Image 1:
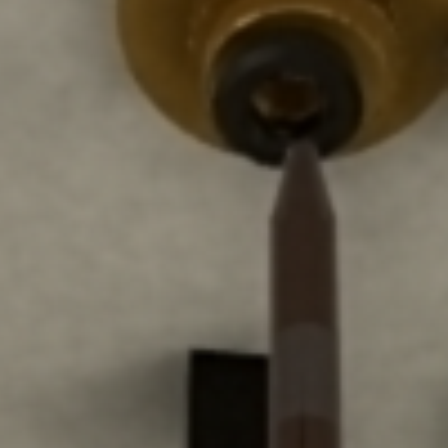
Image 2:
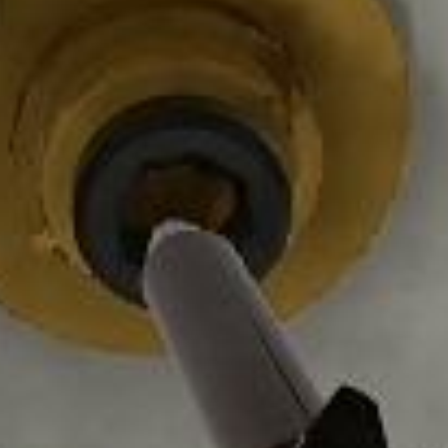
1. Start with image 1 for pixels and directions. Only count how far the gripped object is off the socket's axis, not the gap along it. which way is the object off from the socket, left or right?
right
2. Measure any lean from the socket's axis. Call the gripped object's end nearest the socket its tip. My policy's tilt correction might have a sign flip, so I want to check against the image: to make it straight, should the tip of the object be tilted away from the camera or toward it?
The tip should be tilted away from the camera.
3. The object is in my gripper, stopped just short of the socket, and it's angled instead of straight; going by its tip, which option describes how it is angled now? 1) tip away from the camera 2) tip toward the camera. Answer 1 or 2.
2
